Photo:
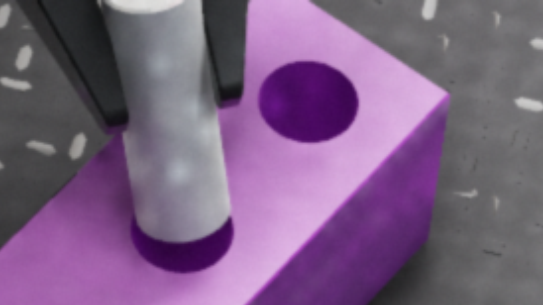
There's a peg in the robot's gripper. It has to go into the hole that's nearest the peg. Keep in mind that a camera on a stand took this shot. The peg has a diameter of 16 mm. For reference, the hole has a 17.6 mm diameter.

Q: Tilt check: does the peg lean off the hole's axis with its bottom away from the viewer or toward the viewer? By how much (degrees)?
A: 16° toward
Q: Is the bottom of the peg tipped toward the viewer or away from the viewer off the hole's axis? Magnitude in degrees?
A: 16° toward
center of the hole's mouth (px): [182, 229]
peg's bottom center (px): [183, 213]
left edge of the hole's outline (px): [130, 226]
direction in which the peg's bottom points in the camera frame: [0.08, 0.76, 0.65]
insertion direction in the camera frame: [-0.09, 0.54, 0.84]
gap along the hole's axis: 5 mm
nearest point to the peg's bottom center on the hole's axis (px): [183, 214]
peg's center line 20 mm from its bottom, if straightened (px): [187, 146]
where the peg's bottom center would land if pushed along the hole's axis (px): [182, 229]
